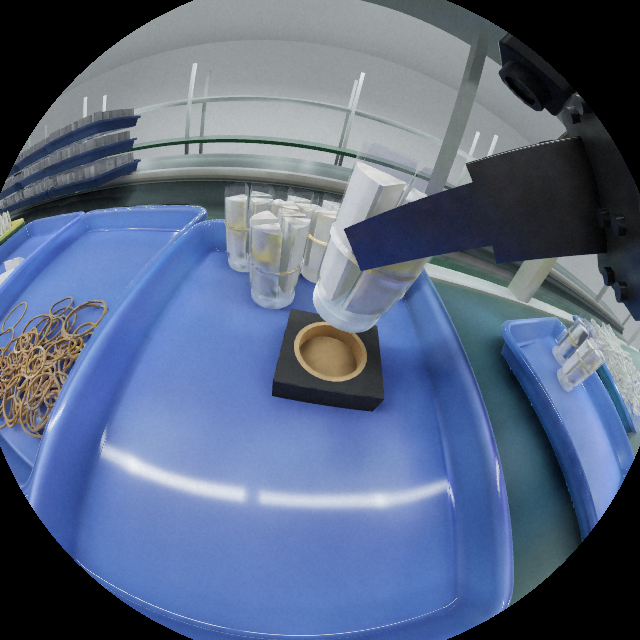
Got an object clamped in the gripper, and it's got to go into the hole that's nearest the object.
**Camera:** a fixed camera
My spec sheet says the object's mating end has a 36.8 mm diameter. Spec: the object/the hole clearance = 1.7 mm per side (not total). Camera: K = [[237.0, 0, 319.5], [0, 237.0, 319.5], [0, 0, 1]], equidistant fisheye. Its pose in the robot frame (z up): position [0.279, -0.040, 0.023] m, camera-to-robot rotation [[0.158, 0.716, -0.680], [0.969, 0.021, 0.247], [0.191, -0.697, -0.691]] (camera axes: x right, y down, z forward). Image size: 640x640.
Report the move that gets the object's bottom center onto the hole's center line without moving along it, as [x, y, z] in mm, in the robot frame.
[3.6, -0.8, 0.0]
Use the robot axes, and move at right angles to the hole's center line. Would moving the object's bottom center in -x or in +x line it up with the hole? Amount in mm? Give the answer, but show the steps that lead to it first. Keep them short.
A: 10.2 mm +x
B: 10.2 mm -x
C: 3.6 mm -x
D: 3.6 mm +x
Move right ≈ 0.9 mm, along [0.45, 0.89, 0.00]
Move away from the camera ≈ -3.6 mm, along [-0.89, 0.45, 0.00]
x: 0.9 × 0.45 + -3.6 × -0.89 = 3.6 mm
Answer: D
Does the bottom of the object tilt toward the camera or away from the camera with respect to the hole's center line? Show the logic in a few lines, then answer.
Bottom at (345, 304)
50 mm back along its center line: (388, 226)
If it were straight, that would be at (375, 216)
The difference has a component of 3.6 px toward the camera
At about 0.68 px/mm, that's 3.6 / 0.68 = 5.3 mm
Its top leans asin(5.3 / 50) = 6° that way, so its bottom points away from the camera
Answer: Away
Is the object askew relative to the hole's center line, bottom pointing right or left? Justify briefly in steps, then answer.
Bottom at (345, 304)
50 mm back along its center line: (388, 226)
If it were straight, that would be at (375, 216)
The difference has a component of 14.9 px right
At about 2.48 px/mm, that's 14.9 / 2.48 = 6.0 mm
Its top leans asin(6.0 / 50) = 7° that way, so its bottom points left
Answer: Left
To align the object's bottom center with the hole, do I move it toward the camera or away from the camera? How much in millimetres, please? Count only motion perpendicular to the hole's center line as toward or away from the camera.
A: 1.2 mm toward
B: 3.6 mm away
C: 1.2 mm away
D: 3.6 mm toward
D
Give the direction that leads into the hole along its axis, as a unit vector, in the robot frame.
[0.00, 0.00, -1.00]
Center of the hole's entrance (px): (331, 348)
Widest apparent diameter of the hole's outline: 65 px
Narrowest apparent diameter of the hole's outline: 50 px
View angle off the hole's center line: 40°
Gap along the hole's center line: 33.1 mm
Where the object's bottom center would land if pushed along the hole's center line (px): (331, 344)
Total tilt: 9°
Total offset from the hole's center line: 3.7 mm
